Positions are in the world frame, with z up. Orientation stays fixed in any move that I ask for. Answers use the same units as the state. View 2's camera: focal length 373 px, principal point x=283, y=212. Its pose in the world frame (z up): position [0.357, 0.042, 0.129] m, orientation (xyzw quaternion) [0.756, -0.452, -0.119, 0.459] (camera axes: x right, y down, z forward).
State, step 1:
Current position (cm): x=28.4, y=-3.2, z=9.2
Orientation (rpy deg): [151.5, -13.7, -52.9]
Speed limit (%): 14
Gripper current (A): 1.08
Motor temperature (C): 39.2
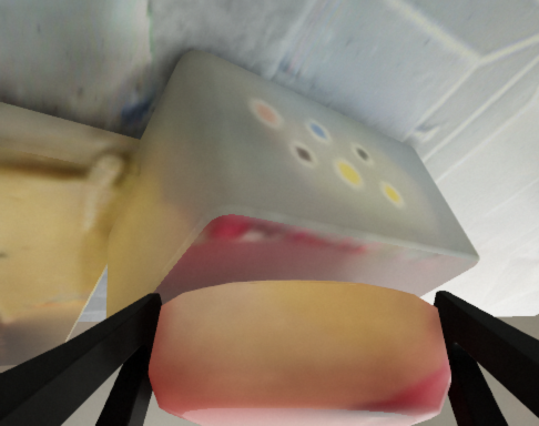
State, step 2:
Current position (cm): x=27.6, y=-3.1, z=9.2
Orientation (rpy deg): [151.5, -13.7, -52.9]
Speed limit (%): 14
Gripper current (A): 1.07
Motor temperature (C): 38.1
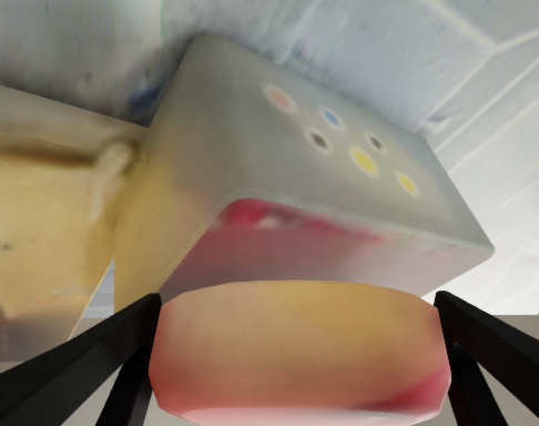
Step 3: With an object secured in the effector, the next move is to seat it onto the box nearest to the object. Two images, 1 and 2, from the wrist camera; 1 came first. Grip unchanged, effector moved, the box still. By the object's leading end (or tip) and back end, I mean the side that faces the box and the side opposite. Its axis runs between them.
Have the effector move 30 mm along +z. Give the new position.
x=27.6, y=-3.1, z=12.2
